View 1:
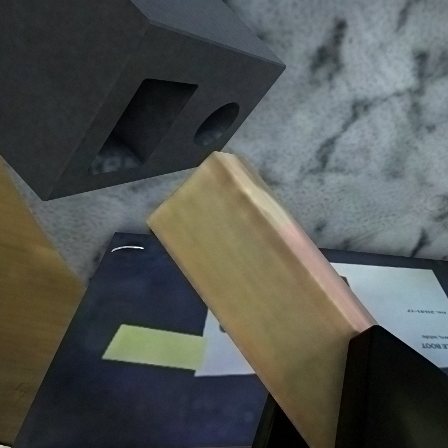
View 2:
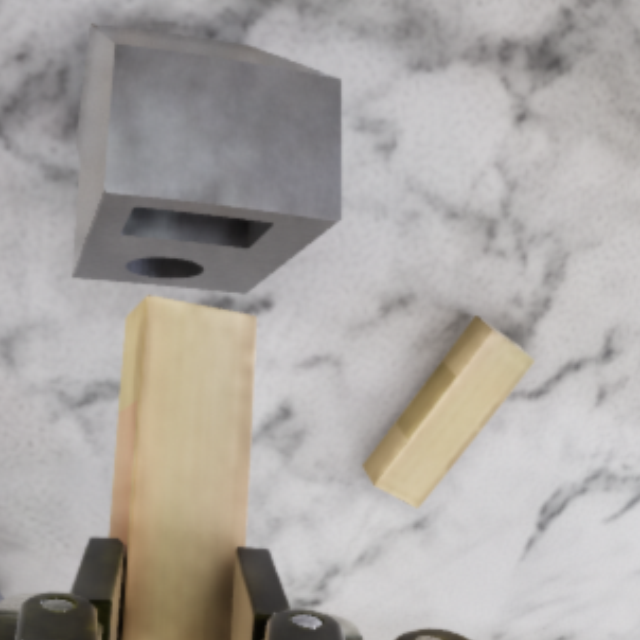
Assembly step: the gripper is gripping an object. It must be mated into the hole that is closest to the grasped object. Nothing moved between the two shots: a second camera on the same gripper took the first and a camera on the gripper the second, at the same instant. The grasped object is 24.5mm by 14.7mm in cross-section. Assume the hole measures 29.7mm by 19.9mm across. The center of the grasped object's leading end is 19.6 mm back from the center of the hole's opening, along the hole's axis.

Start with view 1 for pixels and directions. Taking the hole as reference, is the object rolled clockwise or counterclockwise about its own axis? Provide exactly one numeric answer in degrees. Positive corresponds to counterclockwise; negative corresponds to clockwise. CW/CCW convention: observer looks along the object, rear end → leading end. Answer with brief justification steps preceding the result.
Across its leading end, its midline runs from (164, 218) to (230, 152)
Matched to the hole, that would run from (168, 217) to (226, 152)
So it's rolled about 8° clockwise
Answer: -8

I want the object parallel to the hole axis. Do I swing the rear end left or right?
right

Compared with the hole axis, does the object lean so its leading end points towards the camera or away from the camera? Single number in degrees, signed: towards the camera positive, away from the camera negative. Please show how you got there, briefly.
Leading end at (196, 186)
50 mm back along its center line: (326, 356)
If it were straight, that would be at (339, 338)
The difference has a component of 4.6 px towards the camera
At about 1.16 px/mm, that's 4.6 / 1.16 = 4.0 mm
Its rear end leans asin(4.0 / 50) = 5° that way, so its leading end points away from the camera
Answer: -5

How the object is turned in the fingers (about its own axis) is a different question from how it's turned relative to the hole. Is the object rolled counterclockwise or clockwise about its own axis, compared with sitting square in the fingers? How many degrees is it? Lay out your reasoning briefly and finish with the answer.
Across its leading end, its midline runs from (164, 218) to (230, 152)
Square in the fingers, that would run from (175, 215) to (220, 152)
So it's rolled about 18° clockwise
Answer: 18 deg clockwise
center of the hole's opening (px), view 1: (143, 128)
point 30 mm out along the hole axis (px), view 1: (226, 216)
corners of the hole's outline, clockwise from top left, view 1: (144, 77), (199, 84), (143, 165), (83, 176)
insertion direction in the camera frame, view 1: [-0.69, -0.72, 0.05]
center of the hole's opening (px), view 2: (195, 228)
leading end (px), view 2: (190, 315)
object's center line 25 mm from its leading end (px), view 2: (183, 429)
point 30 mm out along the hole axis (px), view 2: (189, 363)
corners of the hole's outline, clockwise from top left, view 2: (134, 206), (275, 223), (248, 248), (120, 234)
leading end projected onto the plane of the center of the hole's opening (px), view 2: (194, 227)
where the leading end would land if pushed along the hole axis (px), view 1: (141, 129)
